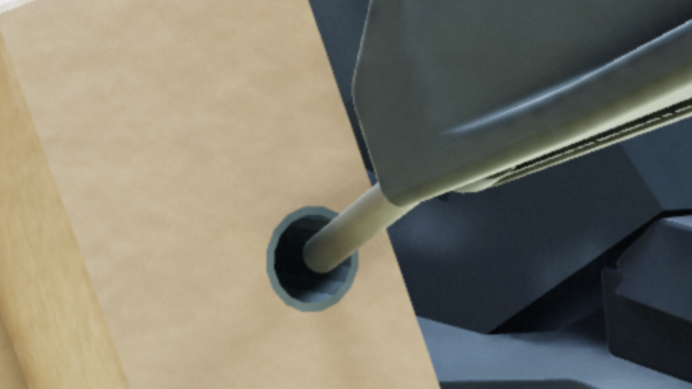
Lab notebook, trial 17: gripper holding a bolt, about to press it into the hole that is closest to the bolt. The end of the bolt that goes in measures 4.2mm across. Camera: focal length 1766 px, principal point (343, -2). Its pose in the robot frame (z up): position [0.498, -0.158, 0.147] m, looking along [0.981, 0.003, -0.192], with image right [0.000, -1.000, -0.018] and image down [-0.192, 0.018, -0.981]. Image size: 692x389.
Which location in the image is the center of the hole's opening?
(313, 258)
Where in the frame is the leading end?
(317, 257)
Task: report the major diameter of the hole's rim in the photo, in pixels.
90 px
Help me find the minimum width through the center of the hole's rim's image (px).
77 px
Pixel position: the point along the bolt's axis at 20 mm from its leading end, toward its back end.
(378, 208)
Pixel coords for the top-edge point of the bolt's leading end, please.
(318, 239)
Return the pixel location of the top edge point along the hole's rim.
(319, 214)
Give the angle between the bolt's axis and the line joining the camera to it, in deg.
24°
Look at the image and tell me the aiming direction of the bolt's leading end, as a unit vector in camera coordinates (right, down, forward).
[-0.33, 0.38, 0.86]
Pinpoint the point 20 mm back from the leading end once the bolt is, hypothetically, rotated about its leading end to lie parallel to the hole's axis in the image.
(408, 270)
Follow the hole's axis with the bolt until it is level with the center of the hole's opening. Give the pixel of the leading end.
(312, 256)
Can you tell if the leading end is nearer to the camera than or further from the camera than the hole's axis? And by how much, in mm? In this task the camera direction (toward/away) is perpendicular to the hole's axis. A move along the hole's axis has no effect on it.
0 mm
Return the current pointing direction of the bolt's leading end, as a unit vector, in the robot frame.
[0.77, 0.34, -0.53]
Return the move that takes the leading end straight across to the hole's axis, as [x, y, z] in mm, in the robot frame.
[-0.1, 0.0, -0.3]
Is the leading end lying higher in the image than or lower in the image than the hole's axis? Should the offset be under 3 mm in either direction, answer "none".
none
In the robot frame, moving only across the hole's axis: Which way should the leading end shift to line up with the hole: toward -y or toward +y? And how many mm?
0 mm
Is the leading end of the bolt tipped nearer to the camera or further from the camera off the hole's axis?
Further
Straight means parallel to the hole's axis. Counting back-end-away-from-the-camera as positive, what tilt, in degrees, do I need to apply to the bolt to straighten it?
12 degrees
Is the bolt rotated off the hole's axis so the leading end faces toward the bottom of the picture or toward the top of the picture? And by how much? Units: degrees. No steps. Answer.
Down, 17°
